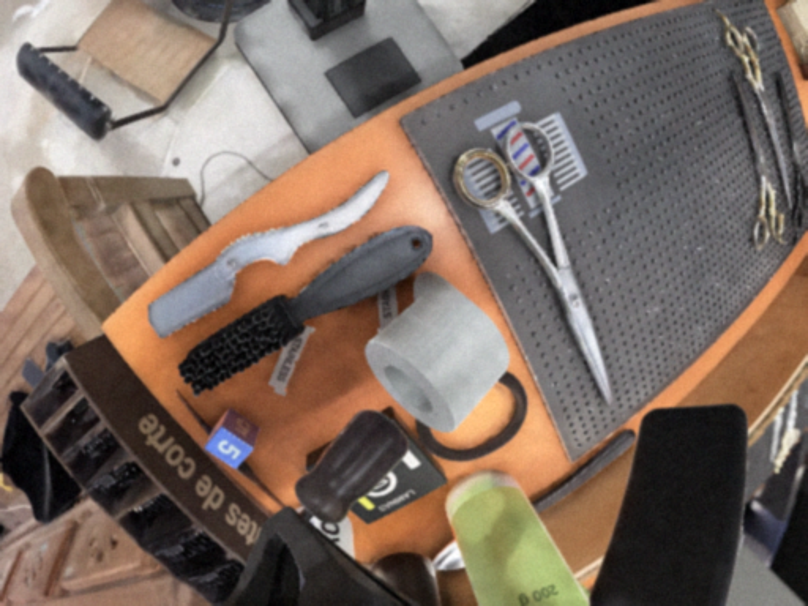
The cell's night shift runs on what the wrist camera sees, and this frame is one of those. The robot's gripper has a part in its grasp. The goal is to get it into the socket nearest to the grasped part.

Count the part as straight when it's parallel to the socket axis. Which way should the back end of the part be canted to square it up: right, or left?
It should be canted left.
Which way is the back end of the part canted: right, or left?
It's canted right.
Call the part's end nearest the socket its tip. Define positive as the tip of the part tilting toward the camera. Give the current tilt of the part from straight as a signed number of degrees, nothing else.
3
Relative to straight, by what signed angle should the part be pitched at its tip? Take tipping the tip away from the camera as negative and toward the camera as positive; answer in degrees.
-3°
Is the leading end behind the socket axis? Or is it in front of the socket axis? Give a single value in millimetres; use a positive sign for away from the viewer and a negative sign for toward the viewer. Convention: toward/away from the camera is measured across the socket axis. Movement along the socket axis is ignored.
2.4
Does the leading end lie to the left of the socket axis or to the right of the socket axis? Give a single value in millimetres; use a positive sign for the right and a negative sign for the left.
4.7
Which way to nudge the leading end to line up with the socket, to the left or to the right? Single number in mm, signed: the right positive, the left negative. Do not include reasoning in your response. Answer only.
-4.7
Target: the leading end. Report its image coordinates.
[390, 422]
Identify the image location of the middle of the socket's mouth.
[407, 389]
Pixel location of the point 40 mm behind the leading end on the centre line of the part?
[322, 497]
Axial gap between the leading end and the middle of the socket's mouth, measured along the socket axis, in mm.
14.0 mm
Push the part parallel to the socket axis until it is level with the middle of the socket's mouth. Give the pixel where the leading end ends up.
[414, 399]
